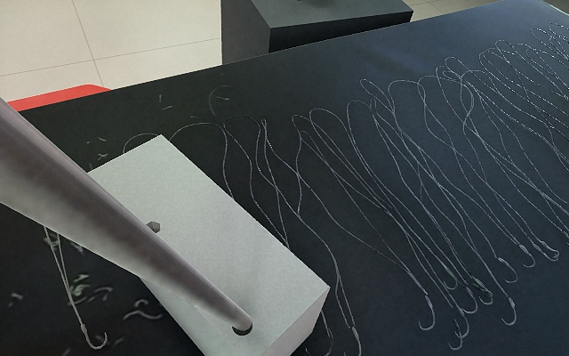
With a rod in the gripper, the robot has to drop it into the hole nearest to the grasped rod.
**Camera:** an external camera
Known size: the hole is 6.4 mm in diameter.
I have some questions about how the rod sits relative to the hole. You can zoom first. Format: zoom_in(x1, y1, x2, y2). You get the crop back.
zoom_in(220, 256, 320, 356)
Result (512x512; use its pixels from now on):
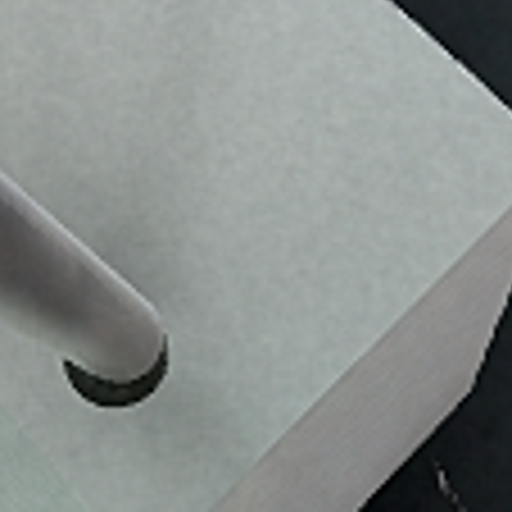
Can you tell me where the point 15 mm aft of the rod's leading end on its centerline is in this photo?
[82, 309]
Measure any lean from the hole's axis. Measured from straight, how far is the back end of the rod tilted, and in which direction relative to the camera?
16°, toward the camera
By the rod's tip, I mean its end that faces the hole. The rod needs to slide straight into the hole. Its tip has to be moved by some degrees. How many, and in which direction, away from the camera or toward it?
16 degrees, toward the camera.
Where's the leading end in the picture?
[122, 337]
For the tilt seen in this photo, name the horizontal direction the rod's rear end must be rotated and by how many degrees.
Right, 8°
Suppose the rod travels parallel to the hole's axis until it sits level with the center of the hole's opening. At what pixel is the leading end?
[121, 350]
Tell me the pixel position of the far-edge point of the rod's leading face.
[123, 293]
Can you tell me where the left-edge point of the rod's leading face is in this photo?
[80, 337]
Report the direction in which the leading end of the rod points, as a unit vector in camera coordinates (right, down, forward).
[0.05, 0.42, 0.91]
